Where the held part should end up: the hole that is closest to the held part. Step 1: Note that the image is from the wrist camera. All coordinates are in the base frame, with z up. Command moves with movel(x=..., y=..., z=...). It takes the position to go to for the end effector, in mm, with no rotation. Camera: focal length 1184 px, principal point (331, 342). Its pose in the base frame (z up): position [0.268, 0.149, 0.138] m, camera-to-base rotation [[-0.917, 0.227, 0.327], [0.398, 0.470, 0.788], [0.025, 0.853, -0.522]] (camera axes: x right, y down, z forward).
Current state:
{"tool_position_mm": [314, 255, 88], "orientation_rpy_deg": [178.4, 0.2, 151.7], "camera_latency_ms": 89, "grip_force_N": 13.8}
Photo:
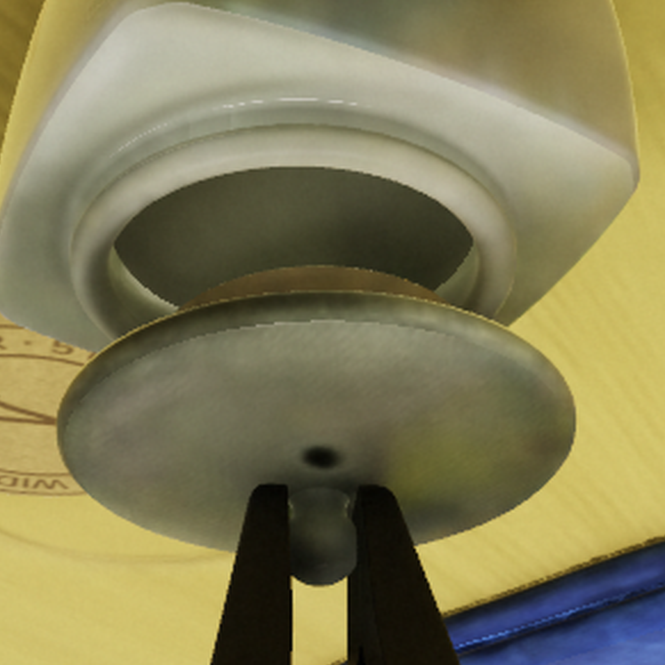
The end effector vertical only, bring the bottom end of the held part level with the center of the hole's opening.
movel(x=314, y=255, z=85)
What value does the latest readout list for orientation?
[178.4, 0.2, 151.7]
